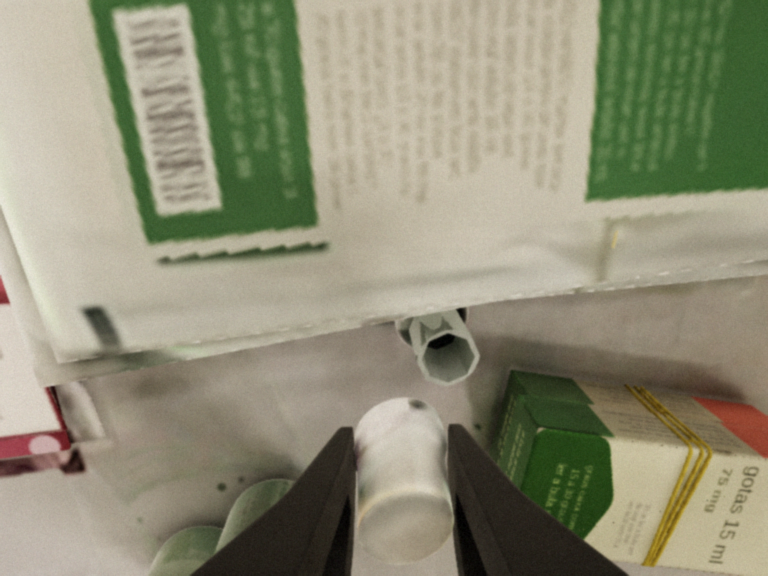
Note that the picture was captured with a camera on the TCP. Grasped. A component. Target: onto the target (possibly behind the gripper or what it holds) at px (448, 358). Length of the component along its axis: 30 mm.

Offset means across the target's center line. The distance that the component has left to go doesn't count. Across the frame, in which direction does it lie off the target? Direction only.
left

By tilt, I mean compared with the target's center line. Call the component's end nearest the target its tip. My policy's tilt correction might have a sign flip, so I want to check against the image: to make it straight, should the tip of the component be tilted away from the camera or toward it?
The tip should be tilted away from the camera.

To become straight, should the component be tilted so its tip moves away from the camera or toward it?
It should be tilted so its tip moves away from the camera.

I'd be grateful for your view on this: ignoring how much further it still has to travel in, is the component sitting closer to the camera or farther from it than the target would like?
farther

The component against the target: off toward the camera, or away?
away

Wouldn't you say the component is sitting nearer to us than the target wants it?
No
